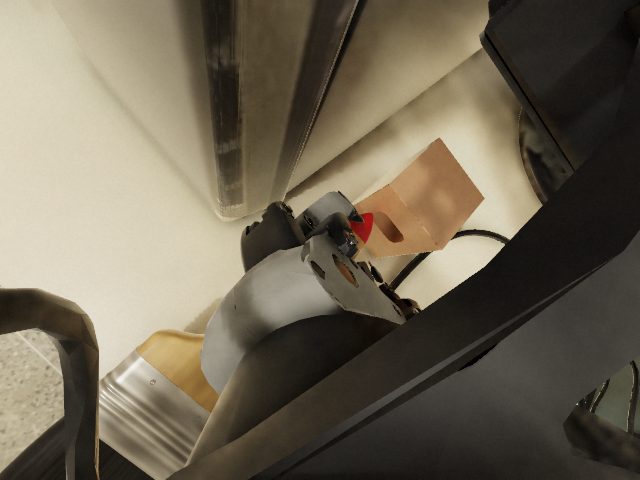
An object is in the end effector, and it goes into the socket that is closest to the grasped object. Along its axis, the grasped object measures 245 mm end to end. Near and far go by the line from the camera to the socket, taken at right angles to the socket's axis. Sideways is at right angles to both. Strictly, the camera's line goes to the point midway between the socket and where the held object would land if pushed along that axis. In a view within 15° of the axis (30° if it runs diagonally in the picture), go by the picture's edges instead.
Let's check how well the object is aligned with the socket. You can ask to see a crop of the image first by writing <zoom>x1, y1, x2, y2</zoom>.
<zoom>320, 170, 420, 270</zoom>
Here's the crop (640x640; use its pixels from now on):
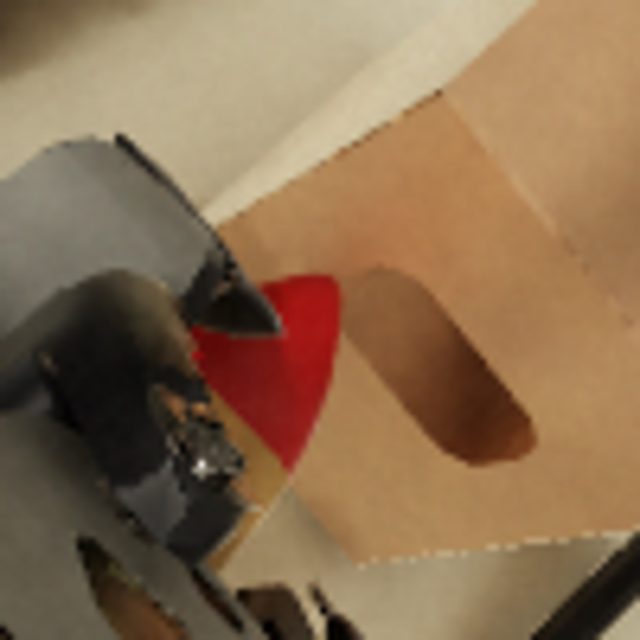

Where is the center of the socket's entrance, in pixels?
(429,368)

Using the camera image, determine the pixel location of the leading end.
(329,281)

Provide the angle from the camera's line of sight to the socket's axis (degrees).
58°

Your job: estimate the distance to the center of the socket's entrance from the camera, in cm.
19.4 cm

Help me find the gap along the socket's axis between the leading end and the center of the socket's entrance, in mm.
1 mm

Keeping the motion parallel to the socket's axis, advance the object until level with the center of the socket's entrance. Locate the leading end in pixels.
(334,276)

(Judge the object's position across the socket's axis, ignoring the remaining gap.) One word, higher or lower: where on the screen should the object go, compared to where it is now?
lower

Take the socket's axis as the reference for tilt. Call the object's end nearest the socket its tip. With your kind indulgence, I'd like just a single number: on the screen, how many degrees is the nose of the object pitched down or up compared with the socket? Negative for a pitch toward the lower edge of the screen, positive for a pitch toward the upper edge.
+5°

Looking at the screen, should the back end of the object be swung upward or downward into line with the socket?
upward
